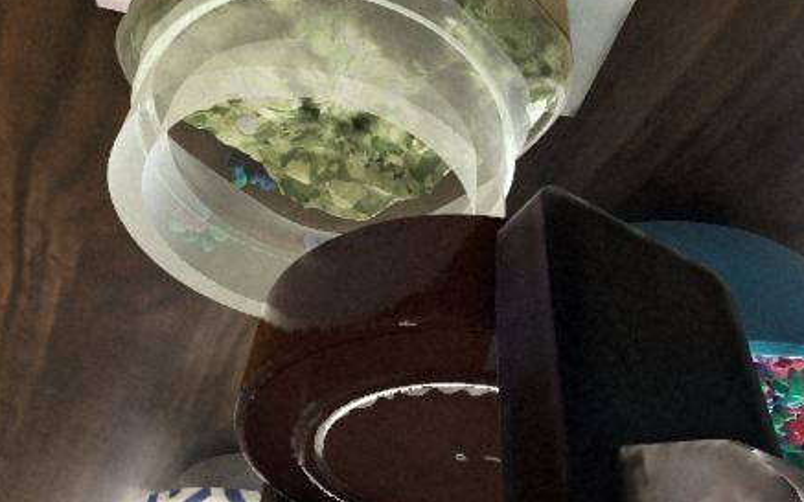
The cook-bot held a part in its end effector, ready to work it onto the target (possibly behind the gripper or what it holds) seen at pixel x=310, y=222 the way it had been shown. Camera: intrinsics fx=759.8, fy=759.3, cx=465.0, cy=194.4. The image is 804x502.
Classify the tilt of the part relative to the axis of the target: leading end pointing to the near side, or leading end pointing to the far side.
far side
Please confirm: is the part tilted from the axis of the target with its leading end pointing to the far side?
yes
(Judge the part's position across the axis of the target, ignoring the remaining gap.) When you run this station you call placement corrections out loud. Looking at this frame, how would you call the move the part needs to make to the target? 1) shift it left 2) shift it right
1
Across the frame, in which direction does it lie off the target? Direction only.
right
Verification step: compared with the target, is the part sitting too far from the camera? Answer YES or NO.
YES
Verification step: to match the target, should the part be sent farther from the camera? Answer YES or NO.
NO
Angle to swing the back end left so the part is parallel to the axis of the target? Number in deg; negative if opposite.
-0.6
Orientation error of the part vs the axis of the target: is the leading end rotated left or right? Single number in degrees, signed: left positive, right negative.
-0.6
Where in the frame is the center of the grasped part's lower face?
(465, 355)
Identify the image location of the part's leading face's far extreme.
(440, 453)
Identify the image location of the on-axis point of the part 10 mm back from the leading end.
(461, 438)
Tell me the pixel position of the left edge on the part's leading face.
(260, 330)
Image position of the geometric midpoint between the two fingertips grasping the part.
(467, 365)
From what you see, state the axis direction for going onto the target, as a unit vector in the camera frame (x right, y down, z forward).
[0.04, -0.72, 0.69]
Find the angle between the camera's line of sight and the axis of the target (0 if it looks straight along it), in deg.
50.2
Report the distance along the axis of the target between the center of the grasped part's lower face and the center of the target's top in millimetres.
4 mm
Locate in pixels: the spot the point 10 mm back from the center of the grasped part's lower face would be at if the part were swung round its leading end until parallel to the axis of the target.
(461, 441)
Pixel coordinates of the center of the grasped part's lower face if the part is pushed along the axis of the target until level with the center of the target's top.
(466, 328)
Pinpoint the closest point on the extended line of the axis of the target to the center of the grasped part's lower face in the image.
(304, 250)
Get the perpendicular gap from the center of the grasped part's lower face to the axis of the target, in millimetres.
23
